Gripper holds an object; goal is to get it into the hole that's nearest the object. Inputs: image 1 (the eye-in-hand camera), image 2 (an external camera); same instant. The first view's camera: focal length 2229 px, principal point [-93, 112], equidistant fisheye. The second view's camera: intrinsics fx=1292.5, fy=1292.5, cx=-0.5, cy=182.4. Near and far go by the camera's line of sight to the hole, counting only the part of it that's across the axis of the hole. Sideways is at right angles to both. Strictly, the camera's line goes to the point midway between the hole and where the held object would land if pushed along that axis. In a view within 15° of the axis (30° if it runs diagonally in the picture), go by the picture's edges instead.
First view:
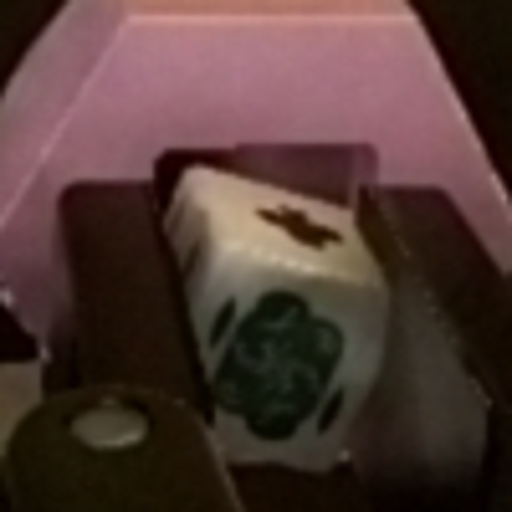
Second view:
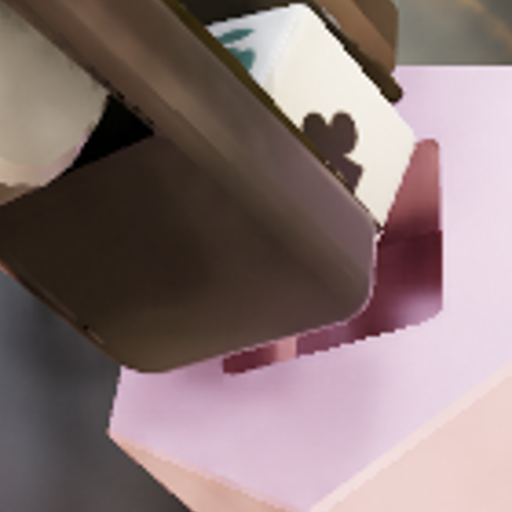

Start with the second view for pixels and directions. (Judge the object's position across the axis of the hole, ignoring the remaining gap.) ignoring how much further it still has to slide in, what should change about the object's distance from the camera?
make it closer
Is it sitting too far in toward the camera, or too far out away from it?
Too far out away from it
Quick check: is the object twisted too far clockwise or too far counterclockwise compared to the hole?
clockwise
